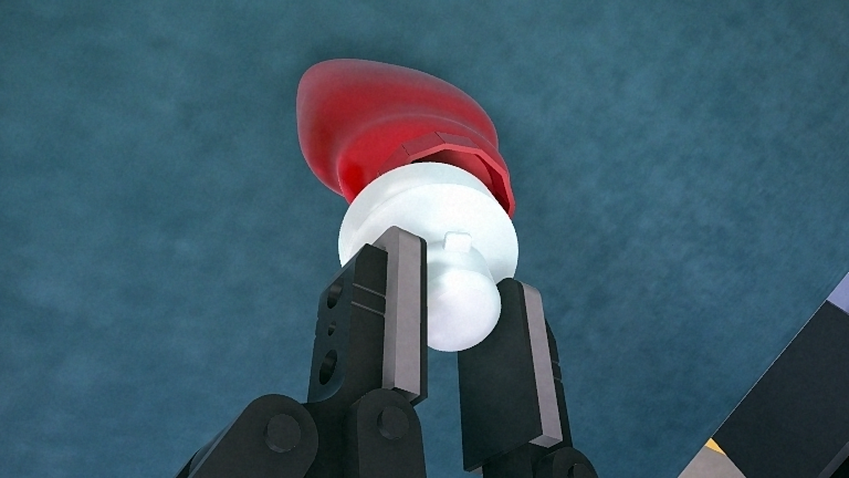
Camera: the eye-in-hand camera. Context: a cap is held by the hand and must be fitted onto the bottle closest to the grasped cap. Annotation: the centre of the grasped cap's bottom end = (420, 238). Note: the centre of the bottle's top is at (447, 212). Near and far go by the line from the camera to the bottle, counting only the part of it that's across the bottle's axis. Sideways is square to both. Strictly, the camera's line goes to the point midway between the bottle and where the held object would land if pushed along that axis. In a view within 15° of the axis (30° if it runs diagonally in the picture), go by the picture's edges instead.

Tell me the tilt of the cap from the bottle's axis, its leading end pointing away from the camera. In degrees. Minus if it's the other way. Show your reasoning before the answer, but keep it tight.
If it were straight, the cap would be seen about 24° from end-on
It's seen about 31° from end-on
Its tail end leans 31 - 24 = 7° farther from the camera, so its leading end points closer to the camera
Final answer: -7

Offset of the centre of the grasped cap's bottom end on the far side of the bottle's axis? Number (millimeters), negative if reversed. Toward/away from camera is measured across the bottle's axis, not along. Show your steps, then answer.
Leading end at (420, 238), bottle at (447, 212)
Gap along the axis ≈ 4.1 mm
Pushed straight on, it lands at (418, 233)
Its miss has a component of 3.6 px farther from the camera
Scale that way ≈ 3.55 px/mm
Offset = 3.6 / 3.55 = 1.0 mm
Final answer: 1.0

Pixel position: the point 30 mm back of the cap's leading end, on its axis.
(452, 303)

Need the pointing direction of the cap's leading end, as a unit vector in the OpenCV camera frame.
[-0.23, -0.46, 0.86]

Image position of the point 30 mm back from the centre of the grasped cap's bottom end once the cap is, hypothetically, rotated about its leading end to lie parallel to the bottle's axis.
(446, 291)
